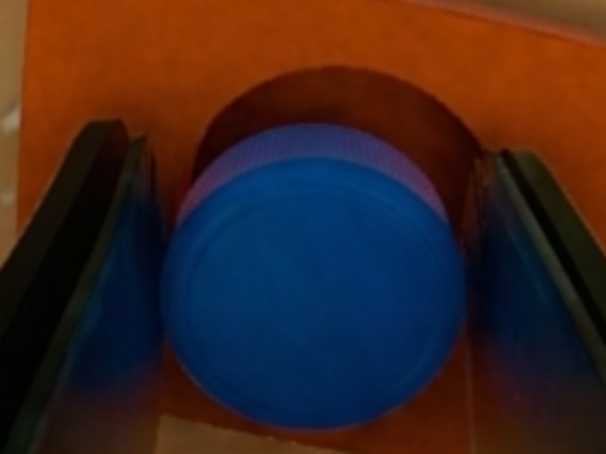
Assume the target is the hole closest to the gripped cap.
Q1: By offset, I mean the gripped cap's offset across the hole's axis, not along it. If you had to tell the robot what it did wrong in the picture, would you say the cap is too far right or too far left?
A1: I'd say it's too far left.

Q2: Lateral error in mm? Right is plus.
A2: -2.1 mm

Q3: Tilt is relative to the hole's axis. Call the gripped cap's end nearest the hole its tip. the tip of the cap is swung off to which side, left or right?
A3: left

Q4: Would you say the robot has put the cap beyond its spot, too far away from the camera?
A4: Yes

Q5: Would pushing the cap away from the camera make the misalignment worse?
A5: Yes
